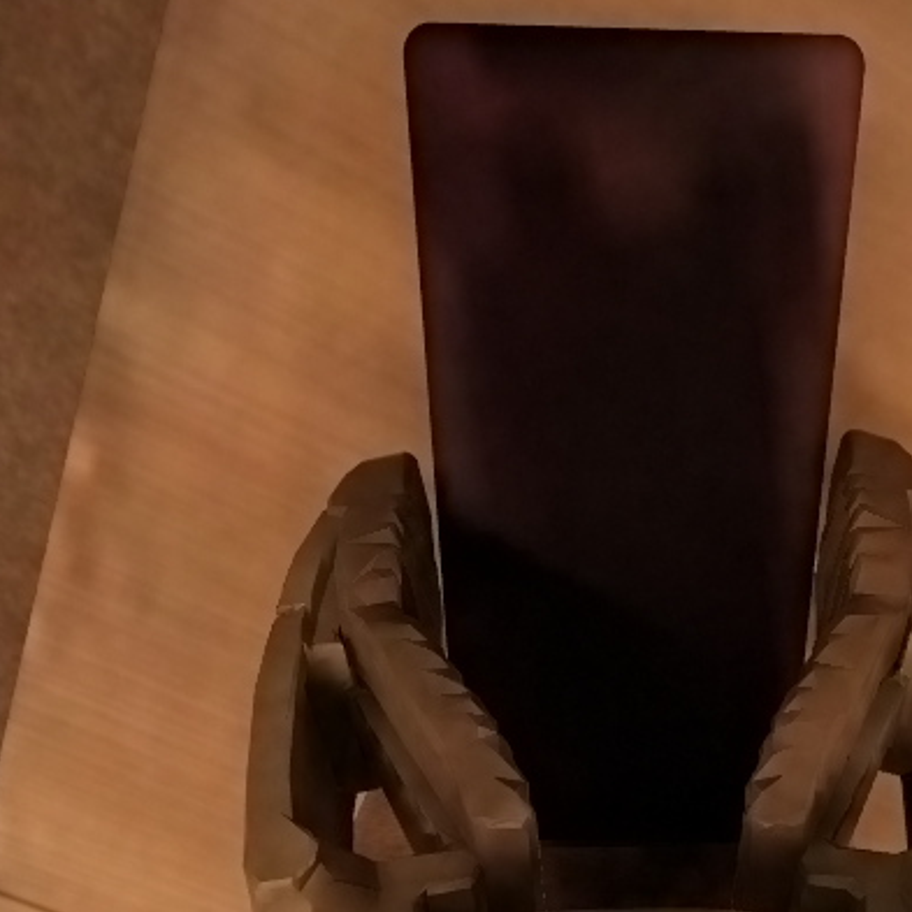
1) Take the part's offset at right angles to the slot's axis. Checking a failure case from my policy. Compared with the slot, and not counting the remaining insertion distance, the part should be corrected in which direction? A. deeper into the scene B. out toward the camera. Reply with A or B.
A

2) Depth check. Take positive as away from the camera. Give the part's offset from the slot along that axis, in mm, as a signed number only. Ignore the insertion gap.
-4.9

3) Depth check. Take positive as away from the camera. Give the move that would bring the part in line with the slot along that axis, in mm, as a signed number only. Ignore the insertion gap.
+4.9

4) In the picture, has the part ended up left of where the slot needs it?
No

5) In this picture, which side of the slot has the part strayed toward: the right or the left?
It has strayed toward the right.

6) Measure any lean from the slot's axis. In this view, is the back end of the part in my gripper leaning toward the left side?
No

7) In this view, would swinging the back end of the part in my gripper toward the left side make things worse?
No

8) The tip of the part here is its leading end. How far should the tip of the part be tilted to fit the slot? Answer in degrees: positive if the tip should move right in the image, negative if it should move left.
+3.2°
